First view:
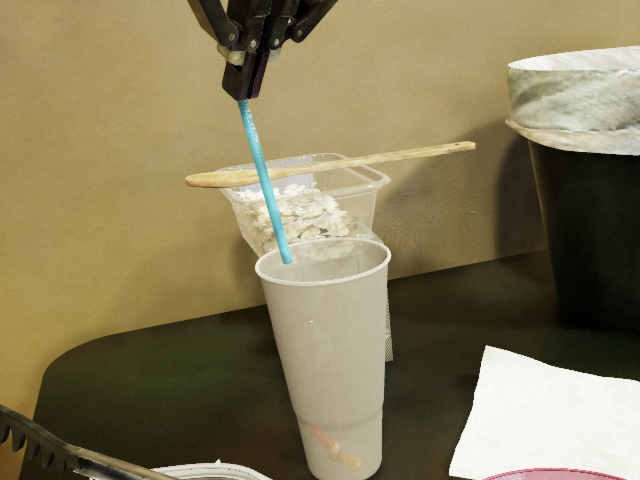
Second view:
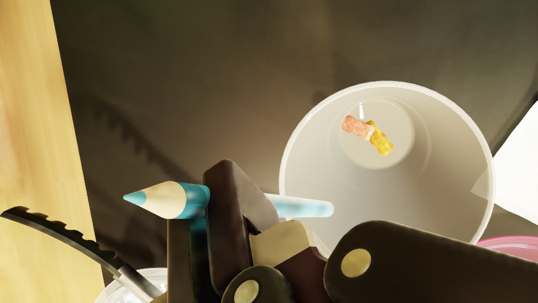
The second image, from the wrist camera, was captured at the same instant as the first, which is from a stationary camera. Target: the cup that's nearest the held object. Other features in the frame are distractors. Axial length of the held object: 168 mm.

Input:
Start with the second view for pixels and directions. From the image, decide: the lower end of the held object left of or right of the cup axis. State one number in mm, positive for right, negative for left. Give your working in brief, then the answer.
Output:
Leading end at (327, 209), cup at (383, 187)
Gap along the axis ≈ 2.9 mm
Pushed straight in, it lands at (327, 207)
Its miss has a component of 54.7 px left
Scale that way ≈ 2.15 px/mm
Offset = 54.7 / 2.15 = 25.4 mm
Answer: -25.4

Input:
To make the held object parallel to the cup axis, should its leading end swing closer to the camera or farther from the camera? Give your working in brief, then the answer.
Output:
Leading end at (327, 209)
50 mm back along its center line: (300, 207)
If it were straight, that would be at (317, 246)
The difference has a component of 35.4 px closer to the camera
At about 2.52 px/mm, that's 35.4 / 2.52 = 14.0 mm
Its back end leans asin(14.0 / 50) = 16° that way, so its leading end points farther from the camera
Answer: Closer

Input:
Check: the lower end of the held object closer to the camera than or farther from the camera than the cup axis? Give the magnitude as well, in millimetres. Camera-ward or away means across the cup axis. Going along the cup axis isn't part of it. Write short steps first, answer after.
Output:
The second view: leading end at (327, 209), cup at (383, 187)
The first view: leading end at (288, 263), cup at (322, 258)
Let g be the gap along the axis, d the offset away from the second view's camera, and s the offset to the right in the second view
s ≈ -25.4 mm
In the second view it looks 6.7 mm out along the axis: 0.25 g + 0.95 d + 0.2 s = 6.7
In the first view it looks -1.5 mm out along the axis: 0.95 g - 0.32 d + 0.02 s = -1.5
Solving: g = 2.9 mm, d = 11.6 mm
Answer: 11.6 mm farther
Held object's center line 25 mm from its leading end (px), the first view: (278, 229)
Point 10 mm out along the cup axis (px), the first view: (321, 244)
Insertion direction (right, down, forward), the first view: [0.10, 0.95, 0.29]
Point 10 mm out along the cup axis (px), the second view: (384, 193)
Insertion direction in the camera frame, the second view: [0.18, -0.18, 0.97]
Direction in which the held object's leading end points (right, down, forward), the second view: [0.31, 0.12, 0.95]
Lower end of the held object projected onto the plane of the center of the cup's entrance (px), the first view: (288, 267)

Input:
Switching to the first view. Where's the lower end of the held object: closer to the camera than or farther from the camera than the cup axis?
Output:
Closer

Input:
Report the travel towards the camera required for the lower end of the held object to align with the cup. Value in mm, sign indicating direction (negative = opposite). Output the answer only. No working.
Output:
-12.9
